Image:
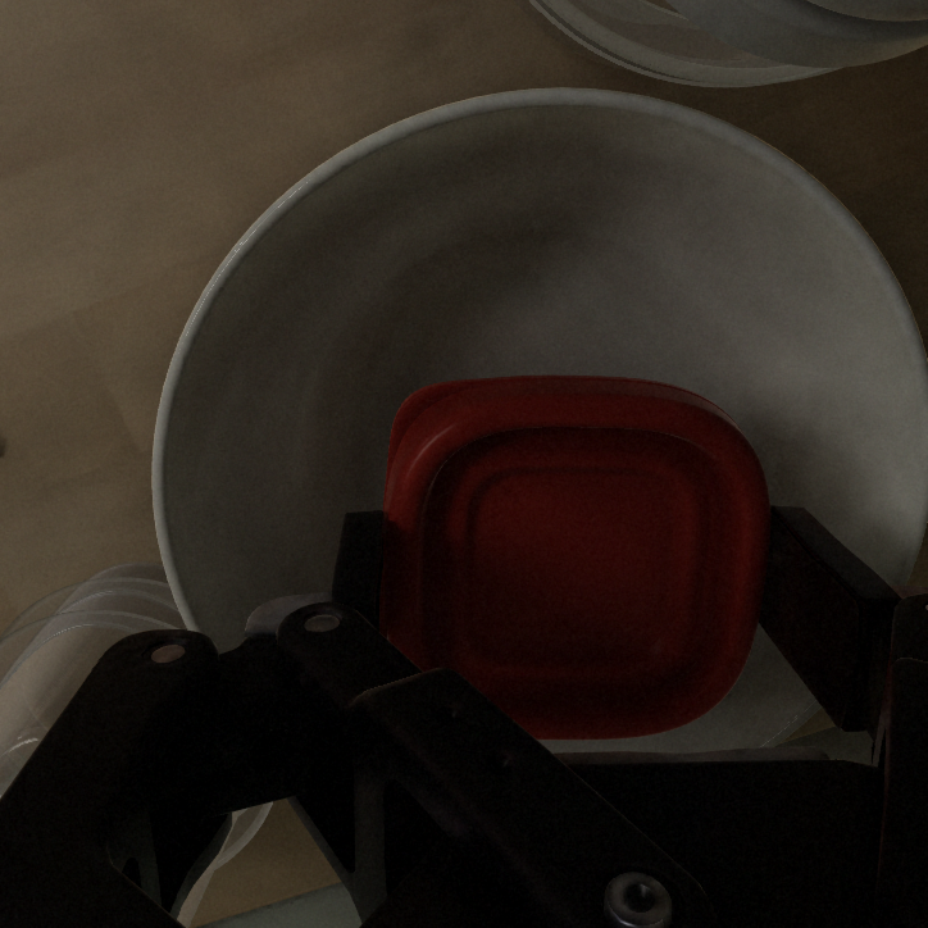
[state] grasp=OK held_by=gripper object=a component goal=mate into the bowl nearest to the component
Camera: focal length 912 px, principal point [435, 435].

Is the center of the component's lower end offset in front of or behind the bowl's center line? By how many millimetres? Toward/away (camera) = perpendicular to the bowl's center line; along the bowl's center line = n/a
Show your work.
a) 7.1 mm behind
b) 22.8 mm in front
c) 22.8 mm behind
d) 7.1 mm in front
Leading end at [561, 547], bowl at [545, 508]
Gap along the axis ≈ 2.9 mm
Pushed straight in, it lands at [559, 541]
Its miss has a component of 35.3 px away from the viewer
Scale that way ≈ 4.95 px/mm
Offset = 35.3 / 4.95 = 7.1 mm
So: a
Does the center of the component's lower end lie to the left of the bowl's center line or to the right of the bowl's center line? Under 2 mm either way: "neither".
neither
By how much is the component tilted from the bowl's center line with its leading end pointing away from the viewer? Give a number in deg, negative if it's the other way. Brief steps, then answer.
If it were straight, the component would be seen about 25° from end-on
It's seen about 27° from end-on
Its back end leans 27 - 25 = 2° away from the viewer, so its leading end points toward the viewer
So: -2
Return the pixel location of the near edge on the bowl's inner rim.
[415, 133]
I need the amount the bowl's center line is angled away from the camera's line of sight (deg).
23°
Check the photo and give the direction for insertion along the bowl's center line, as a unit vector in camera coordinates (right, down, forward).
[-0.01, -0.29, 0.96]
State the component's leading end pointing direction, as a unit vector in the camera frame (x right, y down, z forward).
[-0.03, -0.31, 0.95]
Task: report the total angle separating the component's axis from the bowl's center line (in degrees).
2°
